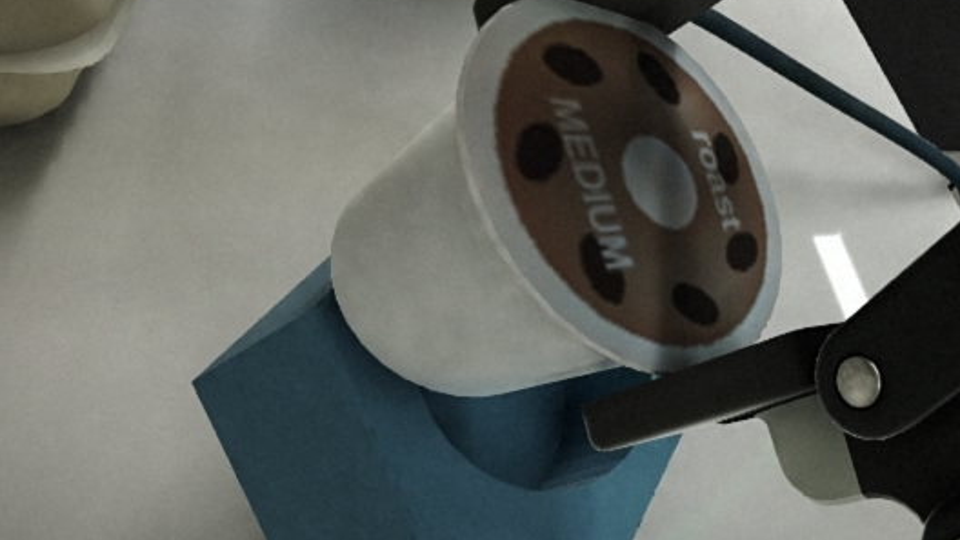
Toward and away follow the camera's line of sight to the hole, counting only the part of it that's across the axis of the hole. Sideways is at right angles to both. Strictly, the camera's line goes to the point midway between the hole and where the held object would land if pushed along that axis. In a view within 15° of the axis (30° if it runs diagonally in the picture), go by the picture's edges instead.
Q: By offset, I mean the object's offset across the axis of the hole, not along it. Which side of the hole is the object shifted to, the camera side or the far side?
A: The camera side, 9.5 mm.
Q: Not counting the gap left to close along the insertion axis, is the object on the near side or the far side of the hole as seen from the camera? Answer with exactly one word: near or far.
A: near
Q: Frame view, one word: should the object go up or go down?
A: down
